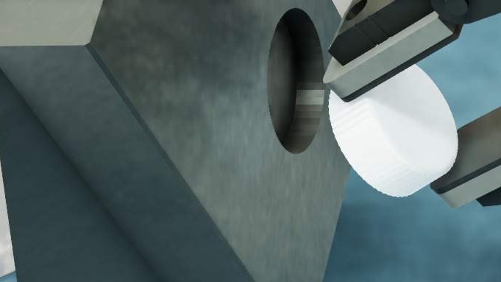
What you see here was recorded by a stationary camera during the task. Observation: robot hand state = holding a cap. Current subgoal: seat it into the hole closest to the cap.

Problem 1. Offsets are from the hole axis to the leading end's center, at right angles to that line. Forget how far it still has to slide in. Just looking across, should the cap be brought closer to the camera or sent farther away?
closer

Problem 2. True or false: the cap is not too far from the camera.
False

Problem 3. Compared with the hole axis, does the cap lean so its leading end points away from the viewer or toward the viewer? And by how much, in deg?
away, 16 degrees

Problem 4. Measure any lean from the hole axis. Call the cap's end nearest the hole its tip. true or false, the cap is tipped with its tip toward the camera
false

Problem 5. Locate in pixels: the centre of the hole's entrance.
x=296, y=81

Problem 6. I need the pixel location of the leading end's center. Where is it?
x=376, y=135

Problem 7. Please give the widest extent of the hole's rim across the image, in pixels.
146 px

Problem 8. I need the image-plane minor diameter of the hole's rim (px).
58 px

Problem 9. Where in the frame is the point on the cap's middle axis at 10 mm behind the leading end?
x=408, y=116

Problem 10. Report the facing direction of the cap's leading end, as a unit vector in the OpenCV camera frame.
[-0.67, 0.41, 0.61]

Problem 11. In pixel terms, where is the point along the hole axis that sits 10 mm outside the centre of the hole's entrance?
x=336, y=80

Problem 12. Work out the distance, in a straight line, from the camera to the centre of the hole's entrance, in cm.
54.3 cm

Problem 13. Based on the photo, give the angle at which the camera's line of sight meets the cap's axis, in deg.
57 degrees

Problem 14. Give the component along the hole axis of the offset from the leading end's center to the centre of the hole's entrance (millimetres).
18 mm

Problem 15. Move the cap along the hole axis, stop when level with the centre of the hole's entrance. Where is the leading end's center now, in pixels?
x=303, y=134
